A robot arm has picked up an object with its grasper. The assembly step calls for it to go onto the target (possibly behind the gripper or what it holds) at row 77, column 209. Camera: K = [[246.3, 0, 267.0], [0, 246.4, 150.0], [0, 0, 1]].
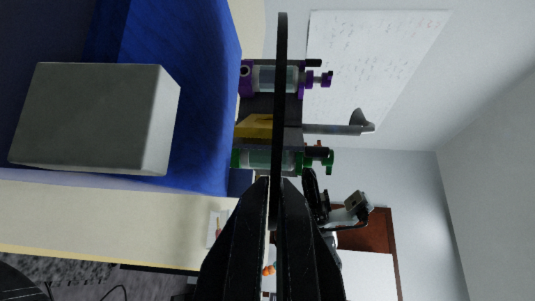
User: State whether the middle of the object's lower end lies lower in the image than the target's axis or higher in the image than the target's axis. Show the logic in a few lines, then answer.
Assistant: Leading end at x=272, y=125, target at x=209, y=77
Gap along the axis ≈ 34.3 mm
Pushed straight on, it lands at x=208, y=123
Its miss has a component of 46.0 px toward the bottom of the picture
Scale that way ≈ 1.91 px/mm
Offset = 46.0 / 1.91 = 24.1 mm
Answer: Lower
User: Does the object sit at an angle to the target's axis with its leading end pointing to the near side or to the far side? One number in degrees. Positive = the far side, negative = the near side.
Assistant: -4
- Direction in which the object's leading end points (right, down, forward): [-1.00, -0.05, 0.02]
